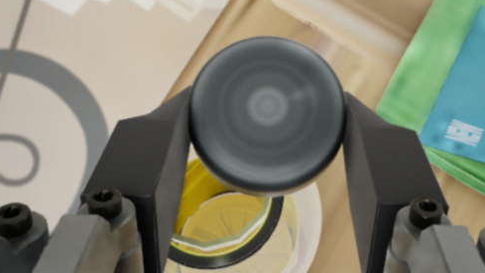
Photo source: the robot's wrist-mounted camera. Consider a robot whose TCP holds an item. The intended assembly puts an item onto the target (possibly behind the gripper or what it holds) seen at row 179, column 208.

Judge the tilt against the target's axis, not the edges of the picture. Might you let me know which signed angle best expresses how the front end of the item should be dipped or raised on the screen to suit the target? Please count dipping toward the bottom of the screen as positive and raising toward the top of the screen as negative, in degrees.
+3°
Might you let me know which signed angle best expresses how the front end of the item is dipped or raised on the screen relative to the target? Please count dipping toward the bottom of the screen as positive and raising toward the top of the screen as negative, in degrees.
-3°
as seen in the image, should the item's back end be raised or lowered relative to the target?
it should be raised.
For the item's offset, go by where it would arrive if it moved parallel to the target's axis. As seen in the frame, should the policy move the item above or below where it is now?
Below
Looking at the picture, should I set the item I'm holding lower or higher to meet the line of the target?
lower
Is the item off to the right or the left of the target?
It's off to the right.
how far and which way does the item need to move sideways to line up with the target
15.2 mm left
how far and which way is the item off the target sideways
15.2 mm right
